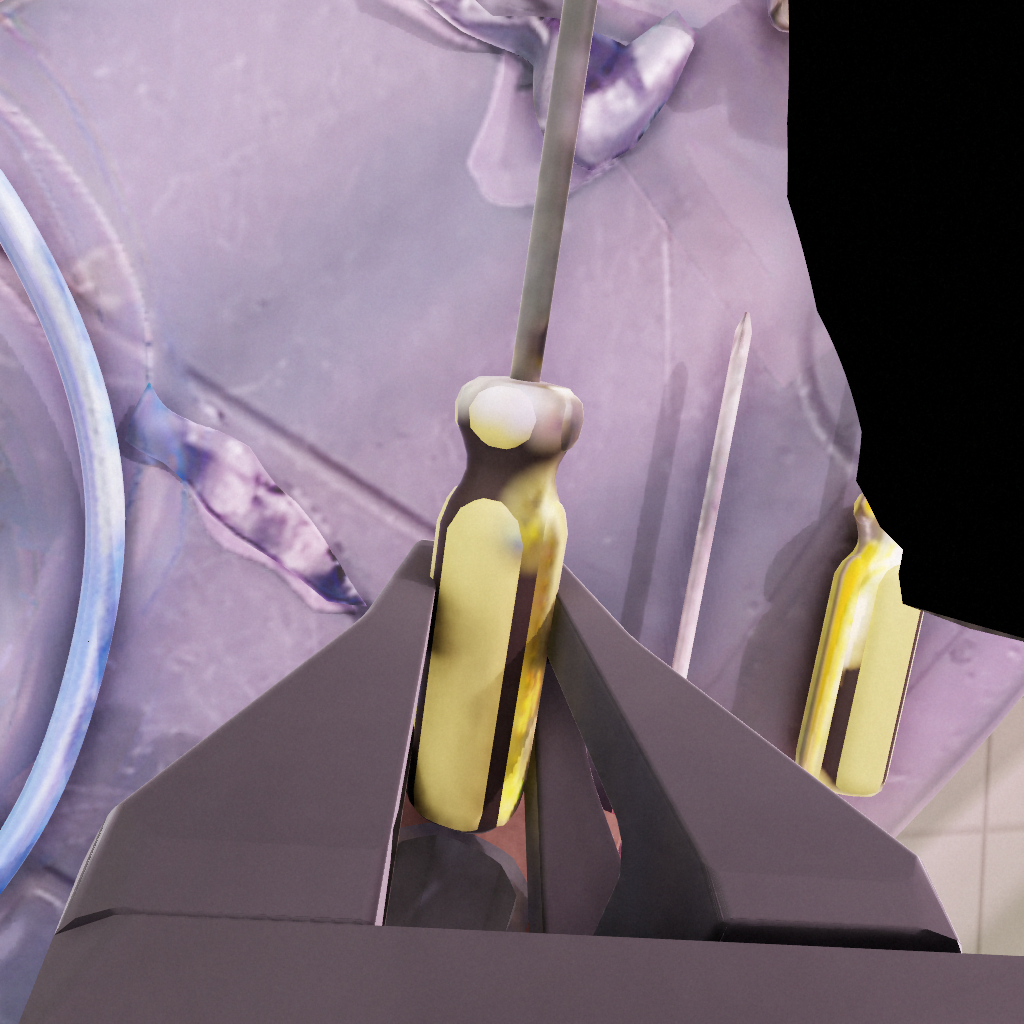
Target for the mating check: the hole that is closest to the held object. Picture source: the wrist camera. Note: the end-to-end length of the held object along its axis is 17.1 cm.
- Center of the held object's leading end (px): [461, 812]
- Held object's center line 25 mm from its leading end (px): [483, 660]
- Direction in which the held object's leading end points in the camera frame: [-0.14, 0.96, 0.24]
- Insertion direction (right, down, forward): [-0.22, 0.90, 0.37]

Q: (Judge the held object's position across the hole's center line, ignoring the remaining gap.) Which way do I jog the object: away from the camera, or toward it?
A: toward

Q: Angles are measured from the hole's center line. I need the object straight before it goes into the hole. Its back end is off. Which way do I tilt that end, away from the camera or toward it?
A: Toward the camera.
